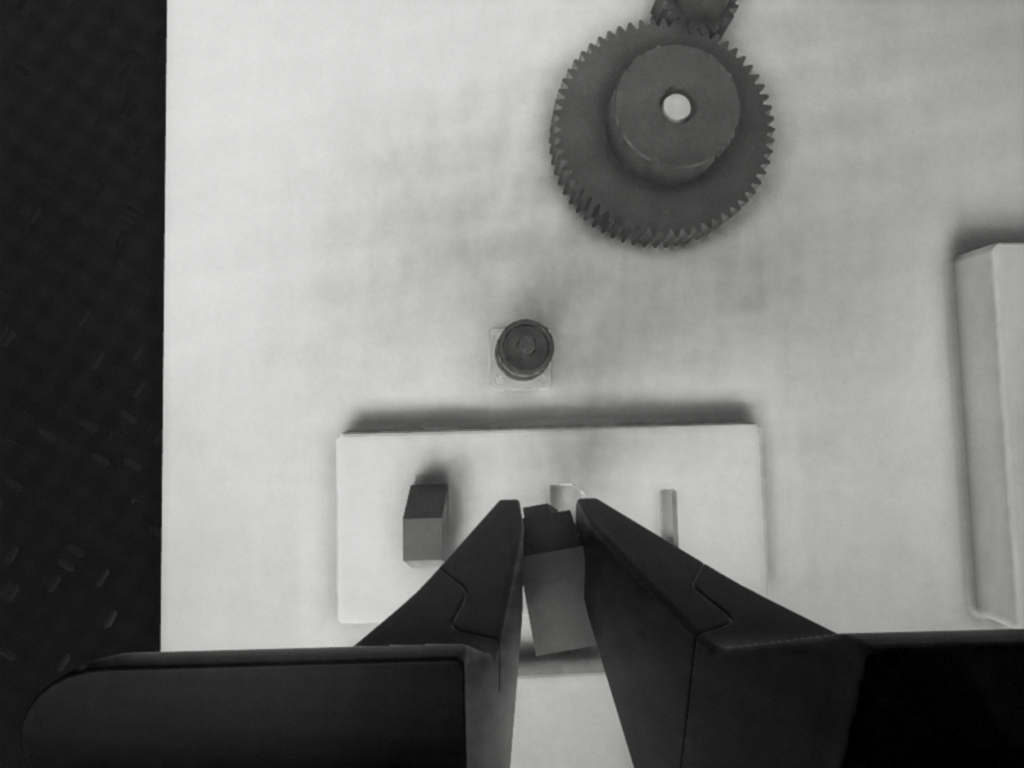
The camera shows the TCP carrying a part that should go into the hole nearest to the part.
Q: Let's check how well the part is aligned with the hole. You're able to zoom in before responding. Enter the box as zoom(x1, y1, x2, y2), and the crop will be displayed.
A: zoom(450, 410, 660, 620)
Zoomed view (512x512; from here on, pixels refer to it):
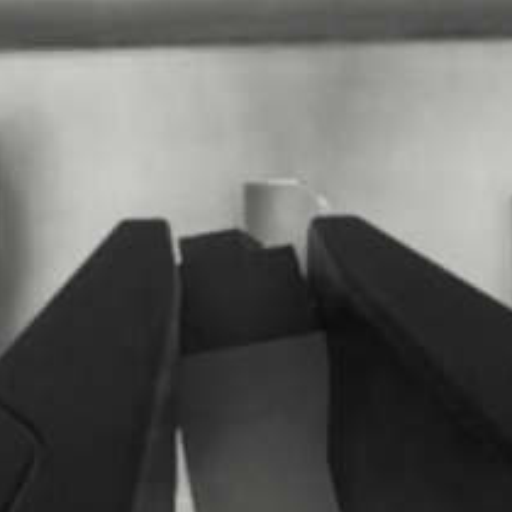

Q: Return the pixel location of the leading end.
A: [231, 309]

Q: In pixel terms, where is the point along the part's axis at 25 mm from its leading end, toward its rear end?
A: [264, 460]

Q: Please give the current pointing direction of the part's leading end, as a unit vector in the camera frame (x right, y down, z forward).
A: [-0.04, -0.19, 0.98]

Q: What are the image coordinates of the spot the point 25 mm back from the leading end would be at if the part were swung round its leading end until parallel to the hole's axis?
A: [263, 386]

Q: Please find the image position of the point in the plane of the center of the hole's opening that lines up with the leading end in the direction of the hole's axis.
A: [216, 272]

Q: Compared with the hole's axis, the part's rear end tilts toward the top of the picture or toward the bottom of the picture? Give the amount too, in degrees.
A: down, 14°

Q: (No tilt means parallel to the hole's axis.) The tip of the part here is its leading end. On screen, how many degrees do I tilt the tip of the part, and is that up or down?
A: 14°, down

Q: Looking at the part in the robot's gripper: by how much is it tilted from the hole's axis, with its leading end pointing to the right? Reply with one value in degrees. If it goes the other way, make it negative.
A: 0

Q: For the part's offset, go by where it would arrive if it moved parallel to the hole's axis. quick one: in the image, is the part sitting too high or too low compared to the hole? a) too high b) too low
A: b

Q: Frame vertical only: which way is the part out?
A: Toward the bottom

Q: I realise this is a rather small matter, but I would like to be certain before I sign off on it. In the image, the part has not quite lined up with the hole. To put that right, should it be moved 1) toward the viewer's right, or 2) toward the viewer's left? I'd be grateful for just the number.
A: 1

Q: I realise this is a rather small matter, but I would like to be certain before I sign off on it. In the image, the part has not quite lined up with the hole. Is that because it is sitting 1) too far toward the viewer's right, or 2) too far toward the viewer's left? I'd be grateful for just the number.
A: 2

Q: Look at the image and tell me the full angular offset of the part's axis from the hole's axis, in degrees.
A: 14°
